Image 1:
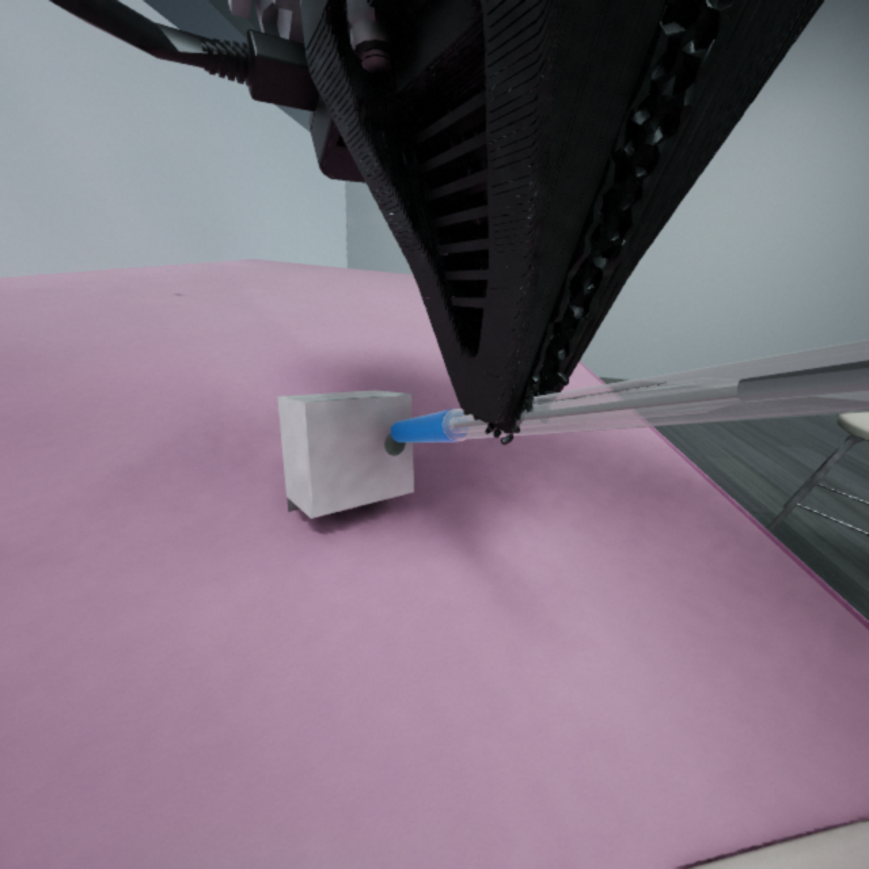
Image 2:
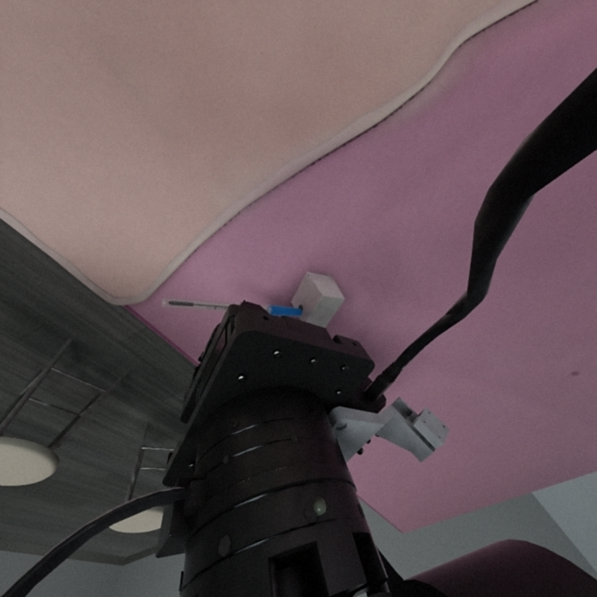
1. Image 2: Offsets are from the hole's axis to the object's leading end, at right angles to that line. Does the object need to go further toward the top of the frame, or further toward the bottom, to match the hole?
Further toward the top
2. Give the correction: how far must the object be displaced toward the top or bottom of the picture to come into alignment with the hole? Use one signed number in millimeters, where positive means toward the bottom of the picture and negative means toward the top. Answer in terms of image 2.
-3.5 mm
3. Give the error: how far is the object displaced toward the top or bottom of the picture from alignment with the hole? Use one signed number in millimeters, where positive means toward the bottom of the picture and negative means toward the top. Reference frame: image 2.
+3.5 mm
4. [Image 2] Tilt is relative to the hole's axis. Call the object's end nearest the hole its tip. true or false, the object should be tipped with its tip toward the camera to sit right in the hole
true
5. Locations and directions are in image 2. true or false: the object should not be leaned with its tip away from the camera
true
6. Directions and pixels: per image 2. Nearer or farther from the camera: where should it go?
farther
